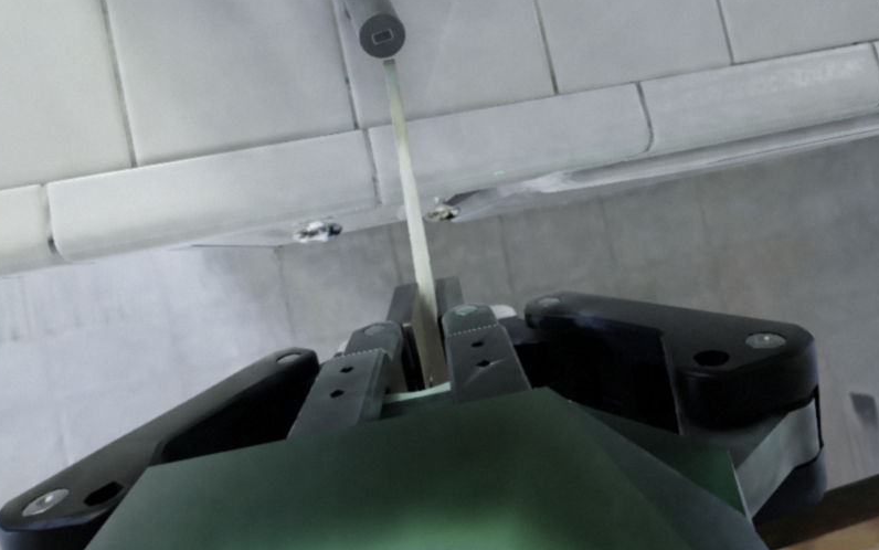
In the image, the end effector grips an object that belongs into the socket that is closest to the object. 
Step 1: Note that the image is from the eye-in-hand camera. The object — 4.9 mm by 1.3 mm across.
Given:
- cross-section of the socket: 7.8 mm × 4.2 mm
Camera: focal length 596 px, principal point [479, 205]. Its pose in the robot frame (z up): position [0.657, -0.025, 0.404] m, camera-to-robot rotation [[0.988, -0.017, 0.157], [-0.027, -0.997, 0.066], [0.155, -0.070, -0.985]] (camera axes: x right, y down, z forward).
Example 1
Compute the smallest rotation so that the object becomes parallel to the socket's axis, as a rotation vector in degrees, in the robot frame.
[-8, 3, 5]
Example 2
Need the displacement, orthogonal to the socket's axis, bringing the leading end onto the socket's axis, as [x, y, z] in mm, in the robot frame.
[-1.7, 6.5, 6.3]
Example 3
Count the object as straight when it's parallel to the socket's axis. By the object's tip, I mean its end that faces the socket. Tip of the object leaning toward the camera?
Yes
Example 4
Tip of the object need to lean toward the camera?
No
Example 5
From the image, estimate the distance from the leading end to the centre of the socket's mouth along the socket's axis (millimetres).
4.5
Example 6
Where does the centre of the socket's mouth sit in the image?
[382, 36]
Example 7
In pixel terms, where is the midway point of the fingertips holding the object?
[433, 313]
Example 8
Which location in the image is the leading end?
[388, 60]
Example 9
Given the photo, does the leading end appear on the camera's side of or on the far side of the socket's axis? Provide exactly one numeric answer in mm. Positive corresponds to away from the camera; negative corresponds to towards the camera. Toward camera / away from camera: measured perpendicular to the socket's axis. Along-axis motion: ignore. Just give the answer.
+9.1
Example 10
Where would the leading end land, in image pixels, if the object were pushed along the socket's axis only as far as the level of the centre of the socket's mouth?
[386, 56]
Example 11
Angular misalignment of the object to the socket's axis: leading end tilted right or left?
right
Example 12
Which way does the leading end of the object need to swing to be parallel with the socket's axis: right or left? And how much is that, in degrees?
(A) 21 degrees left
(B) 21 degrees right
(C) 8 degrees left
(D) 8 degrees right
C
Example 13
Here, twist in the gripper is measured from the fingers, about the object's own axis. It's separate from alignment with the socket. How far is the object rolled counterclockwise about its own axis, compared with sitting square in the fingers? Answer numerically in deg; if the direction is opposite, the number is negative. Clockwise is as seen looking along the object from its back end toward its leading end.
-3
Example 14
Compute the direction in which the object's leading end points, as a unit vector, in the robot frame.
[-0.07, 0.77, -0.63]
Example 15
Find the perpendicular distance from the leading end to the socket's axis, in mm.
9.2
